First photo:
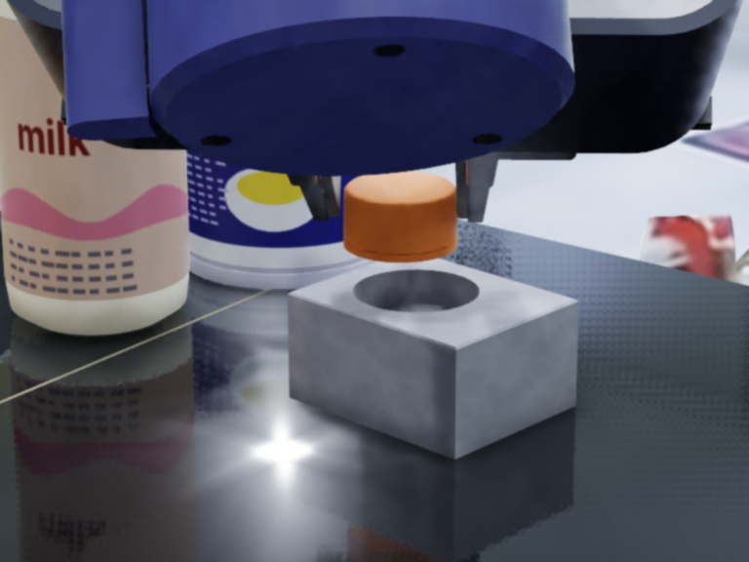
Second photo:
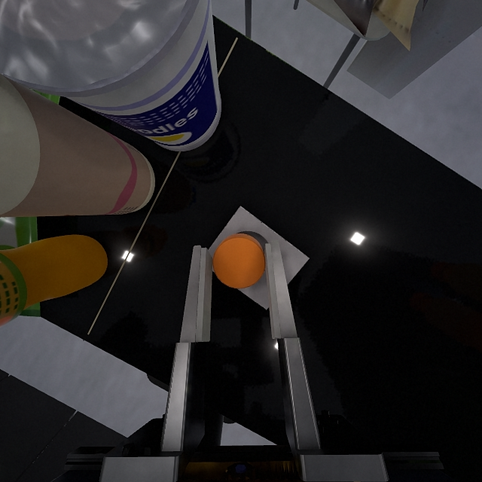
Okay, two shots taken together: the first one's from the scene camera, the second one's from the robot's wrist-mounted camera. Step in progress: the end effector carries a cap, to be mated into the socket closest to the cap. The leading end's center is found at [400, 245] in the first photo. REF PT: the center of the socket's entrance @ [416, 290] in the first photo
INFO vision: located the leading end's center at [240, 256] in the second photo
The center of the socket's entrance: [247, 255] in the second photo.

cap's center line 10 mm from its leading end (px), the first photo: [400, 212]
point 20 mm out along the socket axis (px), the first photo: [416, 223]
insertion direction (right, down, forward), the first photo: [0.00, 0.94, 0.33]
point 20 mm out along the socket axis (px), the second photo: [246, 261]
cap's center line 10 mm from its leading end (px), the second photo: [239, 260]
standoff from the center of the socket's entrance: 13 mm
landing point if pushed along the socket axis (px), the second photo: [240, 253]
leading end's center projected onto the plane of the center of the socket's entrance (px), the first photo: [400, 288]
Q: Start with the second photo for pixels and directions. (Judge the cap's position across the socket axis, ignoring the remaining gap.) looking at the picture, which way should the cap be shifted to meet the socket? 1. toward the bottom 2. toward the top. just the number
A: 1
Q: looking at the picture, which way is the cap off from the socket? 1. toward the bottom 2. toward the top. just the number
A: 2
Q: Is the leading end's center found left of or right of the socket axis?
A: left
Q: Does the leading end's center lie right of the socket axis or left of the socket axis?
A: left
